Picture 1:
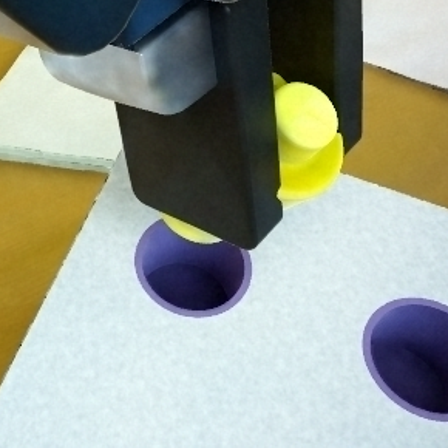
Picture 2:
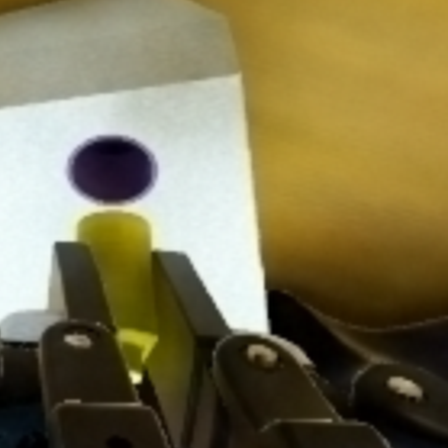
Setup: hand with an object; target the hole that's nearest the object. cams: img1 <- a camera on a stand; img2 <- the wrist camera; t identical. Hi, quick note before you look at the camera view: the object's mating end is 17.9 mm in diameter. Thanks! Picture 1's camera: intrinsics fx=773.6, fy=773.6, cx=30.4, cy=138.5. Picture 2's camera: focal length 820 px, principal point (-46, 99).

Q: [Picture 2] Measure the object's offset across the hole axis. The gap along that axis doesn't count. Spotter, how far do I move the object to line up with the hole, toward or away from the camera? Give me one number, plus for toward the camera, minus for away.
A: -2 mm

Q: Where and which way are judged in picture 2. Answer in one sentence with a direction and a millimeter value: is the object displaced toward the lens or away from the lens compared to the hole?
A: It is displaced 2 mm toward the lens.

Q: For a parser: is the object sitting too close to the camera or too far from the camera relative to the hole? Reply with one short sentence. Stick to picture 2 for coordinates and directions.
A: It is too close to the camera.

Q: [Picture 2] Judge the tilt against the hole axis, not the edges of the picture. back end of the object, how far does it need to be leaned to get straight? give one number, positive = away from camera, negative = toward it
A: -21°
